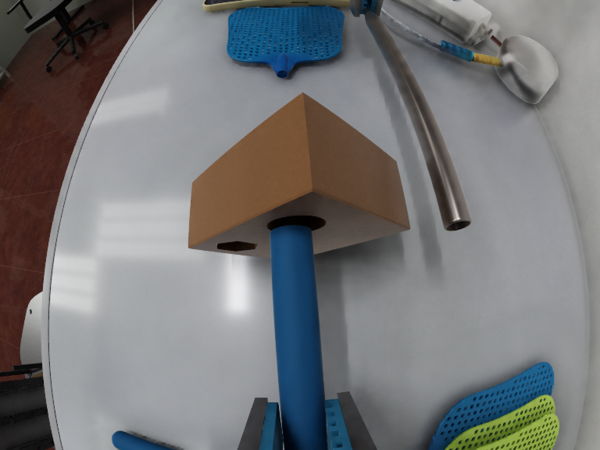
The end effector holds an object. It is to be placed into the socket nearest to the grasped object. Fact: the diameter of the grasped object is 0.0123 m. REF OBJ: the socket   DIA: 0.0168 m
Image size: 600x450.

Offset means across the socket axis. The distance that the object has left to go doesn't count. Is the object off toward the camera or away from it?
away

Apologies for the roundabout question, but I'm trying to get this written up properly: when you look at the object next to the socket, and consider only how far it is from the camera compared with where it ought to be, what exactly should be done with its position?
Move it closer to the camera

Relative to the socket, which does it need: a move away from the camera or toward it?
toward

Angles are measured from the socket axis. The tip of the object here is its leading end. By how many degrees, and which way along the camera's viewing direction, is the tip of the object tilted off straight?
2° away from the camera

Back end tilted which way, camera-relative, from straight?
Toward the camera.

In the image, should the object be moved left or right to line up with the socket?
Right
